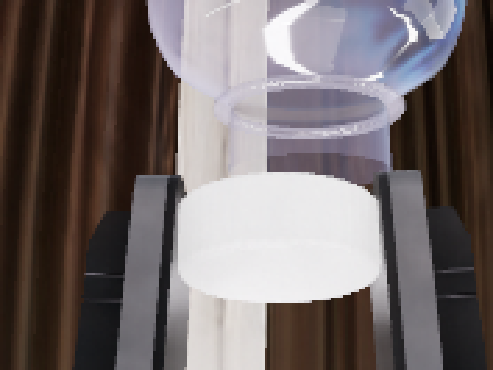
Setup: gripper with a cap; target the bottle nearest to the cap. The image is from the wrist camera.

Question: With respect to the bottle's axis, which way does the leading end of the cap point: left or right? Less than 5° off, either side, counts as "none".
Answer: none
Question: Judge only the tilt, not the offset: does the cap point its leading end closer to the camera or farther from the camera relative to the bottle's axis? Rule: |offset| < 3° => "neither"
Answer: farther
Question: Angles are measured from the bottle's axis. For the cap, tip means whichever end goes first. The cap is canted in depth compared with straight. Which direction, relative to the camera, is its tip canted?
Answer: Away from the camera
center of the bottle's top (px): x=309, y=114
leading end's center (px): x=278, y=212
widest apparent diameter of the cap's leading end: 202 px
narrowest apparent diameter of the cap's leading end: 73 px
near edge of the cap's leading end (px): x=276, y=171
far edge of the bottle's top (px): x=307, y=139
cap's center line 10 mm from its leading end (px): x=279, y=272
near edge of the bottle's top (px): x=310, y=81
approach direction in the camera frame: [0.00, -0.94, 0.34]
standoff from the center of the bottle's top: 16 mm
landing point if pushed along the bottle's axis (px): x=278, y=116
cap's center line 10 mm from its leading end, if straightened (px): x=278, y=275
